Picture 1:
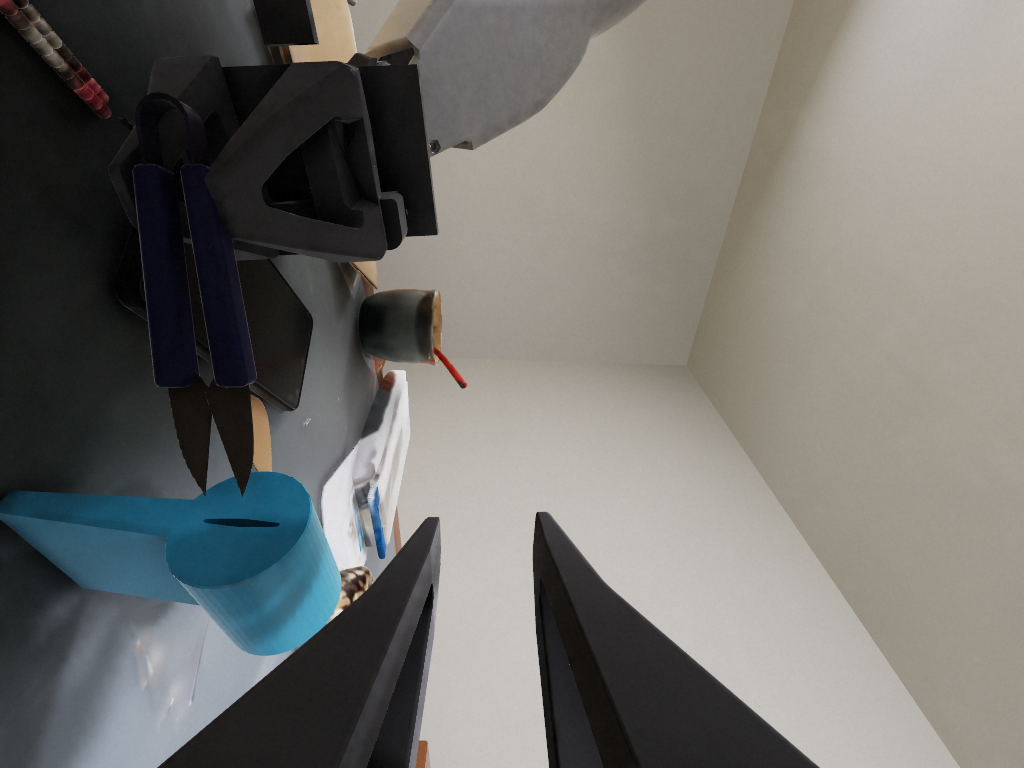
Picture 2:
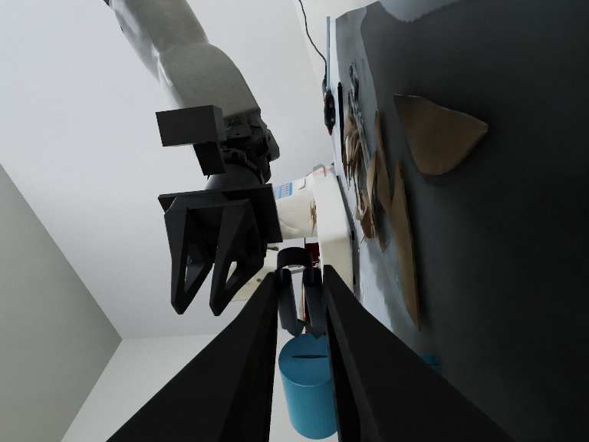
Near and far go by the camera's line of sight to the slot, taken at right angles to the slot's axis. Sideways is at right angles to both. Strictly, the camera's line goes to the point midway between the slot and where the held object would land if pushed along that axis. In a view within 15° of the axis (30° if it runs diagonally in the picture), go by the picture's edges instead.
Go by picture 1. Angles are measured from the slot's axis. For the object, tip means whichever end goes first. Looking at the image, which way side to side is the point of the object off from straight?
Left
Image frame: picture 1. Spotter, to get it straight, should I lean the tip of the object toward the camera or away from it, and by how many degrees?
Away from the camera, 24°
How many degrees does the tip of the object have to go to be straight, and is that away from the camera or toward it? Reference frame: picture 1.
24°, away from the camera
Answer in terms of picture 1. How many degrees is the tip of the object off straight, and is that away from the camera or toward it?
24°, toward the camera
